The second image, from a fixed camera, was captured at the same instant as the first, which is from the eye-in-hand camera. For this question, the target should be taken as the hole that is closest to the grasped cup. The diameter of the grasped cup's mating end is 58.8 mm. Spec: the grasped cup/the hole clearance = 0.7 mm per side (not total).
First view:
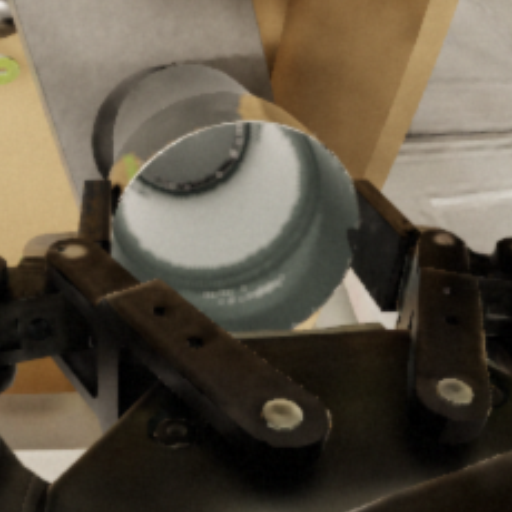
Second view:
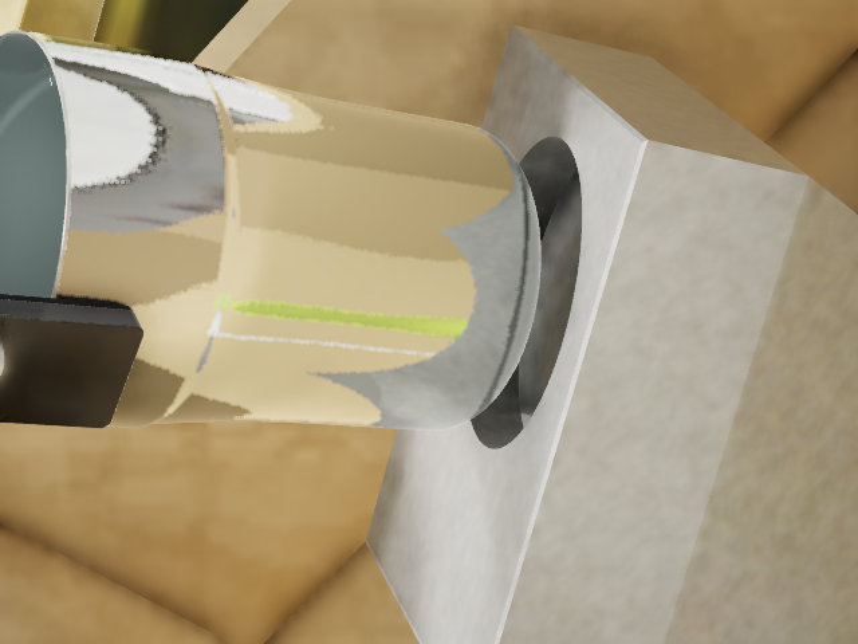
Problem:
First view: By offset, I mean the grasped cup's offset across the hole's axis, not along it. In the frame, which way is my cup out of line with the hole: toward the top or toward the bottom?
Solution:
top
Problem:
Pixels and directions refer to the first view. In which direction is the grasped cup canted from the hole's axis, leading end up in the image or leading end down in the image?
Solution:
up
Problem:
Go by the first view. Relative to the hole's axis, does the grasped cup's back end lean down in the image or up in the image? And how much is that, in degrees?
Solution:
2.5° down
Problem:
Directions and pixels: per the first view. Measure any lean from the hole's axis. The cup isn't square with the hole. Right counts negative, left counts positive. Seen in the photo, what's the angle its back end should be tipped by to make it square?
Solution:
-12.9°
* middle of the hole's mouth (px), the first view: [162, 137]
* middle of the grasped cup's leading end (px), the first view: [184, 131]
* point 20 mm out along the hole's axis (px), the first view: [179, 150]
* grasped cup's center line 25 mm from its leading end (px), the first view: [194, 151]
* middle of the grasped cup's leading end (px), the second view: [476, 281]
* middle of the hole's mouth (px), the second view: [521, 292]
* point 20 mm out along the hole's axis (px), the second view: [421, 271]
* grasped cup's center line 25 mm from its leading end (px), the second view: [361, 267]
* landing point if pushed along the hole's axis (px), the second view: [508, 287]
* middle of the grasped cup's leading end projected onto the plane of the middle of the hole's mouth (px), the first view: [178, 127]
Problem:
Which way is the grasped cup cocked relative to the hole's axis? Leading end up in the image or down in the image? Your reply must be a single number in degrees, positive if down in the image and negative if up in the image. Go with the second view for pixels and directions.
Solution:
-4.2
